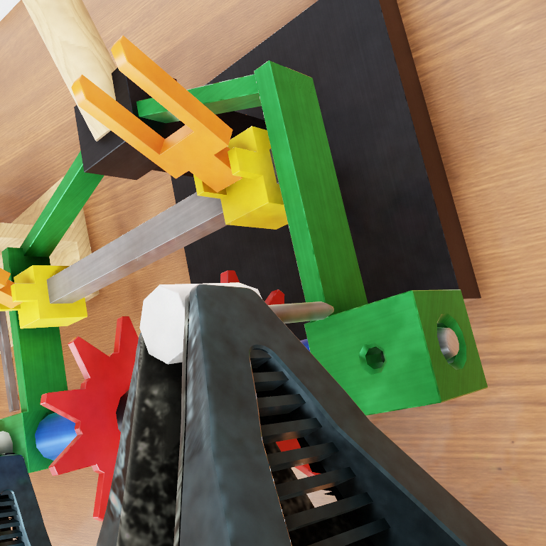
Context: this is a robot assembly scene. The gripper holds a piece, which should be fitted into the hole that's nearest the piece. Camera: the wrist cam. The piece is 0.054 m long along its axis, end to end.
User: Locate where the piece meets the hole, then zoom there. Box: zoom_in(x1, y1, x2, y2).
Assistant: zoom_in(230, 230, 410, 410)
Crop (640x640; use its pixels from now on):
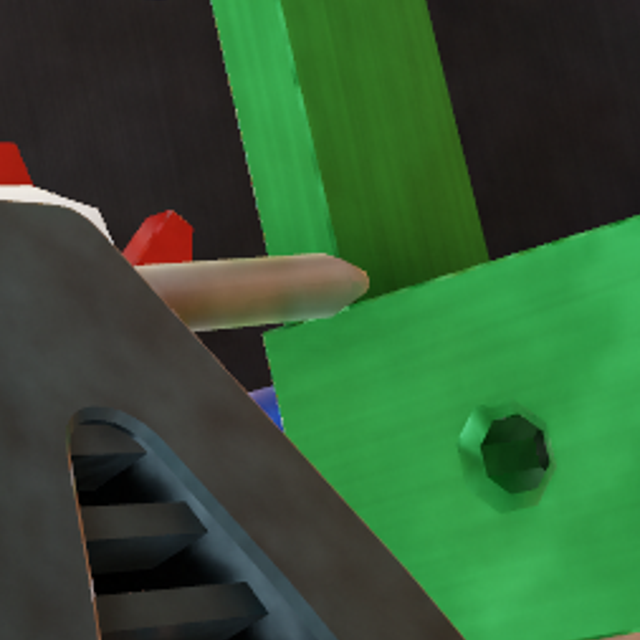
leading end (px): [361, 282]
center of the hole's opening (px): [505, 455]
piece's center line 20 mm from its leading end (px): [178, 298]
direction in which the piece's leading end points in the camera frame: [0.67, -0.01, 0.75]
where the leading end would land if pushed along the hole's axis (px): [437, 277]
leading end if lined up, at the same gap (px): [430, 468]
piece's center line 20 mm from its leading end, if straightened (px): [177, 292]
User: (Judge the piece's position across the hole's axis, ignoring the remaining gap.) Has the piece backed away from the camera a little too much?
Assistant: Yes
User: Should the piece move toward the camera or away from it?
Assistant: toward
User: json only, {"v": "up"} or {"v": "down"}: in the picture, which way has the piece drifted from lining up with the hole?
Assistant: {"v": "up"}
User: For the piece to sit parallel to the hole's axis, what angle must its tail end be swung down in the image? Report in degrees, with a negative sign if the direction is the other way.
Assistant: -1
